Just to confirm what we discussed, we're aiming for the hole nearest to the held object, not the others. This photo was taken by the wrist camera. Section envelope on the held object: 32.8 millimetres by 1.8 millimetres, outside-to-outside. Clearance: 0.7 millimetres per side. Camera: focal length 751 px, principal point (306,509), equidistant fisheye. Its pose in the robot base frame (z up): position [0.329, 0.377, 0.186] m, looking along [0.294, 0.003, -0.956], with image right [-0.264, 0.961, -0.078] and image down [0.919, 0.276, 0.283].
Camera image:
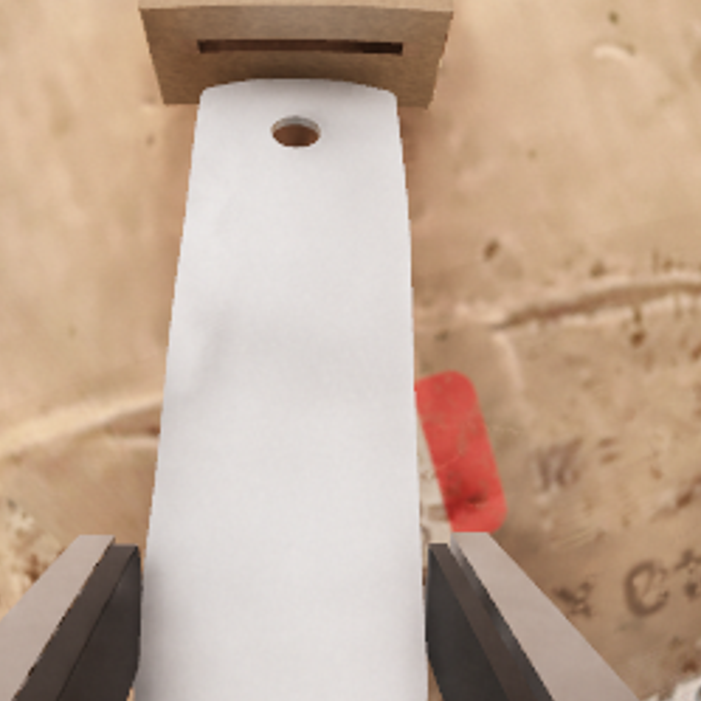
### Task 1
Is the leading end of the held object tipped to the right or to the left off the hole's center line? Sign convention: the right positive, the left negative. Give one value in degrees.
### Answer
+1

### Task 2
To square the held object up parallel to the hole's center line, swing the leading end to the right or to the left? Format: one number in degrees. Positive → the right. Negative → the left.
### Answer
-1

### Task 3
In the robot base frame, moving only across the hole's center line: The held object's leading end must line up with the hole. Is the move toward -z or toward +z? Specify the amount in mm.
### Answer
6.2 mm +z

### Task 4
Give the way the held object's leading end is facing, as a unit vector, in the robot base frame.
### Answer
[-0.75, -0.23, -0.62]

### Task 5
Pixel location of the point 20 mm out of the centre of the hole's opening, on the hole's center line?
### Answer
(297,136)

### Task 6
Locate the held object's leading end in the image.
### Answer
(301,82)

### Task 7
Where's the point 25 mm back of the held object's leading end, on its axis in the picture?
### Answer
(297,177)

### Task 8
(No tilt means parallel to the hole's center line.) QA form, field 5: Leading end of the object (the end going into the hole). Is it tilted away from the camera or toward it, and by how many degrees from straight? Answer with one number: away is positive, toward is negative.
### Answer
13°

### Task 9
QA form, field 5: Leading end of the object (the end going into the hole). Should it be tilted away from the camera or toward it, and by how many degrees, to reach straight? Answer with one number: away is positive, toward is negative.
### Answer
-13°

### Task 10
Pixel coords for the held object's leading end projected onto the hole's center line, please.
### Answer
(299,57)

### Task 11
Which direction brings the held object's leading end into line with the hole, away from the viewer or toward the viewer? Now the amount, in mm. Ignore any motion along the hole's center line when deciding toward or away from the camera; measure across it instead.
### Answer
6.8 mm toward

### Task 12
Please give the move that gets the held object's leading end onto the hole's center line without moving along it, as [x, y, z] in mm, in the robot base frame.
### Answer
[-2.8, -0.5, 6.2]

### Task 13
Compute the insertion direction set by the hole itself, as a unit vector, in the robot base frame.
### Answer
[-0.87, -0.26, -0.42]

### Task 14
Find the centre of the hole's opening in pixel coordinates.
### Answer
(300,45)

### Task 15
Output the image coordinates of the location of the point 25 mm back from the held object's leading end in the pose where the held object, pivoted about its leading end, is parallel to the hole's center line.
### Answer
(298,200)

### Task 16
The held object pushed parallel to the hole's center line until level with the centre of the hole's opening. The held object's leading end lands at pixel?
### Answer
(301,70)

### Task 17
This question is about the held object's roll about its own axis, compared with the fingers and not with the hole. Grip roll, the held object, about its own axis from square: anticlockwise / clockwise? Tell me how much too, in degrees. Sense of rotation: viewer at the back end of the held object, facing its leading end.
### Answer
0°

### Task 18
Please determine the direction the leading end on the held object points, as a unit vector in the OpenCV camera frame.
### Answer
[0.02, -0.93, 0.37]

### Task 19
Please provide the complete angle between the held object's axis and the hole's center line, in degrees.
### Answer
13
